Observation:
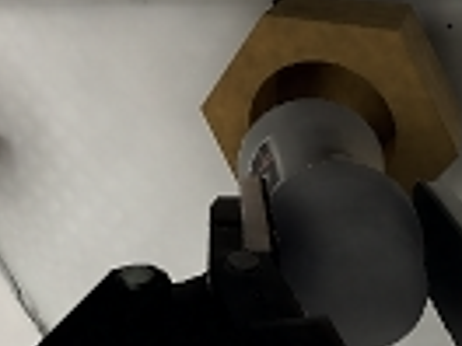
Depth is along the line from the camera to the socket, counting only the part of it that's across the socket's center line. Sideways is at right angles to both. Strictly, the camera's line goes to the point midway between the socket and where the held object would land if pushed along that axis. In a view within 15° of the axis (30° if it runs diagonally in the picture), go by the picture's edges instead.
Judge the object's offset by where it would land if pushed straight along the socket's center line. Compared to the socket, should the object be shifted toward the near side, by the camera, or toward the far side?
Toward the near side, 8 mm.
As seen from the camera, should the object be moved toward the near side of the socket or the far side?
near
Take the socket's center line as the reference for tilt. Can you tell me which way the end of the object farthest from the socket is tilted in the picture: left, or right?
Right
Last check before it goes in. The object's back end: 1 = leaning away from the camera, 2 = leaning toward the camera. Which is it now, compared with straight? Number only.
2
